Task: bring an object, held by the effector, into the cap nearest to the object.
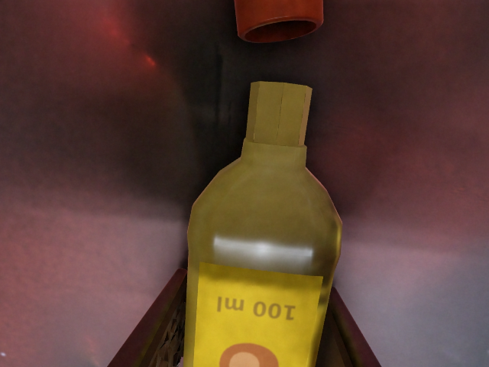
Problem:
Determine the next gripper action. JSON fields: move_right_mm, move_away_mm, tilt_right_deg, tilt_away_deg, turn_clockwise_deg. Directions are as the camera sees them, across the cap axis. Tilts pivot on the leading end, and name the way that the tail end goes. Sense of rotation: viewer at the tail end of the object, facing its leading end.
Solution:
{"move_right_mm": 0.5, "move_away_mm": -1.5, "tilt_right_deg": 12, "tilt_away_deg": 2, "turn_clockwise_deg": 0}
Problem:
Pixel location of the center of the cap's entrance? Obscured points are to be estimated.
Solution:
(280, 32)
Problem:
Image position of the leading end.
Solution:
(281, 85)
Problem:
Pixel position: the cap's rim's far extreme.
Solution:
(280, 40)
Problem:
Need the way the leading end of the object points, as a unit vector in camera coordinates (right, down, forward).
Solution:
[0.10, -0.96, -0.26]
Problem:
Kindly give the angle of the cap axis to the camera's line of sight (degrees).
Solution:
77°
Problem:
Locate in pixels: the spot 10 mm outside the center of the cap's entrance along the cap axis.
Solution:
(283, 76)
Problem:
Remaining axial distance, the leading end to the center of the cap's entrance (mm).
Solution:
12.1 mm
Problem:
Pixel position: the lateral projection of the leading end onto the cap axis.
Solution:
(283, 84)
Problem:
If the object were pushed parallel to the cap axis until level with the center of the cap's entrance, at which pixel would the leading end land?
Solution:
(277, 34)
